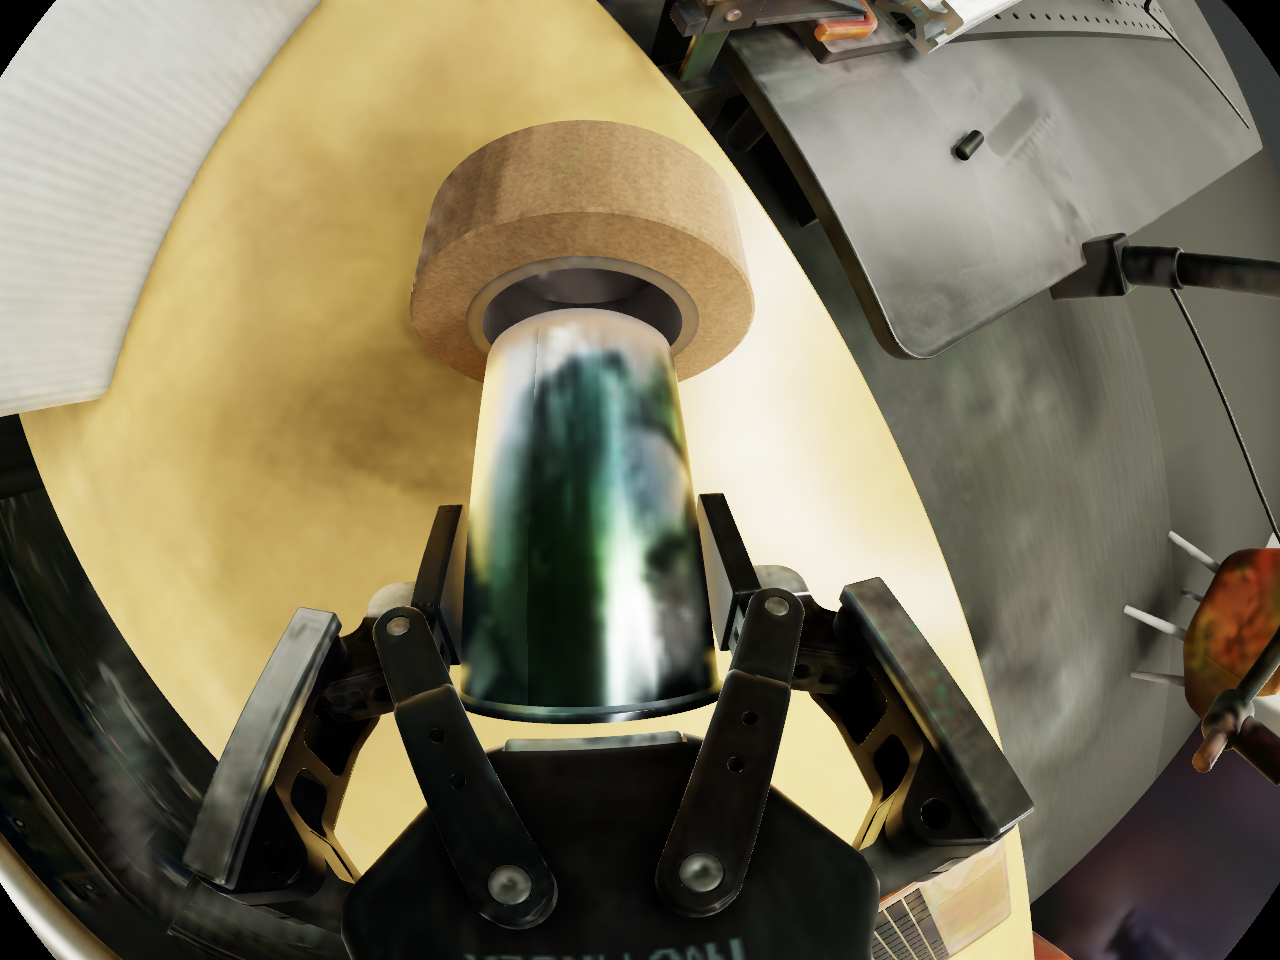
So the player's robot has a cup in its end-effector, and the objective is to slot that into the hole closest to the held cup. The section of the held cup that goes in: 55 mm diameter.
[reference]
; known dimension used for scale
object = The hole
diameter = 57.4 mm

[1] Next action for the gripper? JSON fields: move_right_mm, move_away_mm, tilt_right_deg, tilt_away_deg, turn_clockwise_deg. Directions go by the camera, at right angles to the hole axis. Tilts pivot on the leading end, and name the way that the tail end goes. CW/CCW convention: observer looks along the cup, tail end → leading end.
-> {"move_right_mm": 0.4, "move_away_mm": 0.1, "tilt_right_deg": 0, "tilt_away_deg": -1, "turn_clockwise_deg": 0}

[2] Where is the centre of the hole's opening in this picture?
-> x=582, y=329

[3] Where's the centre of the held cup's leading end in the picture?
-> x=580, y=351

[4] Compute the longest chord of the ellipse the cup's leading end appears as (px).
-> 172 px

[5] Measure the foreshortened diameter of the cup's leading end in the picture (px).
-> 83 px

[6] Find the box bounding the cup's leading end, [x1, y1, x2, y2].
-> [494, 304, 666, 387]

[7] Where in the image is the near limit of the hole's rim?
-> x=583, y=267

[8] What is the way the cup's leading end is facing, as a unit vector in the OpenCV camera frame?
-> [-0.05, -0.97, 0.25]

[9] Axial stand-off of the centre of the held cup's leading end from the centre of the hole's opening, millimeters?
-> 7 mm

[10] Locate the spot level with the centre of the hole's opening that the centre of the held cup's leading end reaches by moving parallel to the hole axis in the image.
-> x=580, y=329

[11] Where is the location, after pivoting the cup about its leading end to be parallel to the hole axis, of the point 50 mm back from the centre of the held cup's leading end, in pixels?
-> x=581, y=528
